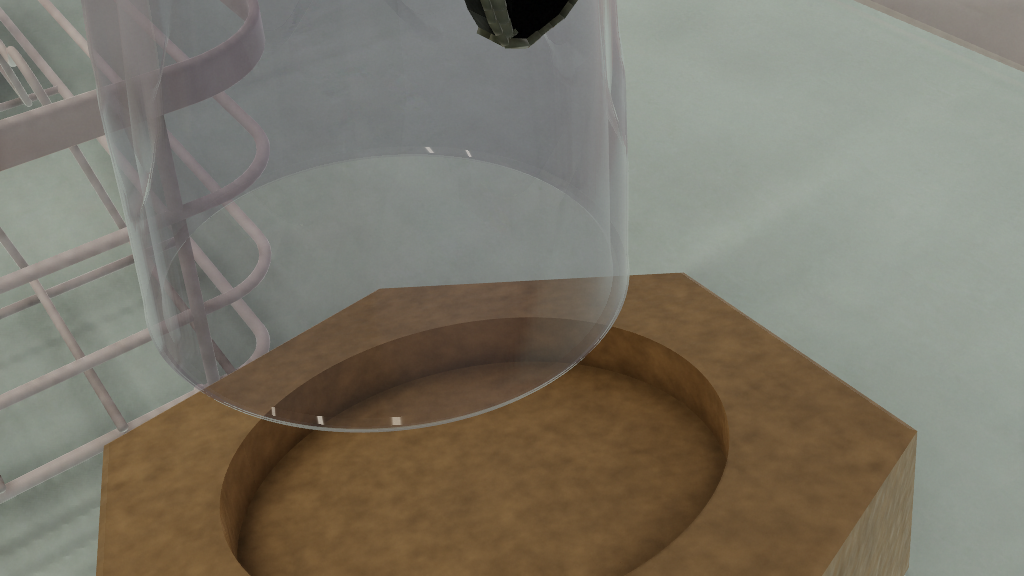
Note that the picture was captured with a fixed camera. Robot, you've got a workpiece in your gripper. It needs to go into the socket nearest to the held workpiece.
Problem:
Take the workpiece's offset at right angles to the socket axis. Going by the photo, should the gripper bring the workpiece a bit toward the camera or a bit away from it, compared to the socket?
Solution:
A bit toward the camera, 16 mm.
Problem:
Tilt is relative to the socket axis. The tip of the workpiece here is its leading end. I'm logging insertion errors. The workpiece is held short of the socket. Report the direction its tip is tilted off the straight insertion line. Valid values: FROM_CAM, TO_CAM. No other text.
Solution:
FROM_CAM
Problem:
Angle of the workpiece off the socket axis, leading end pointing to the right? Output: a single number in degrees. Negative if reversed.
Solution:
-5
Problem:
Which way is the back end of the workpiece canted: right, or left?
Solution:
It's canted right.
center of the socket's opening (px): x=472, y=436
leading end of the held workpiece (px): x=392, y=268
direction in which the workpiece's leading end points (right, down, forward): [0.01, 0.80, 0.60]
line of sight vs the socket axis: 56 deg
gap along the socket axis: 27 mm
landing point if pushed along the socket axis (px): x=420, y=398
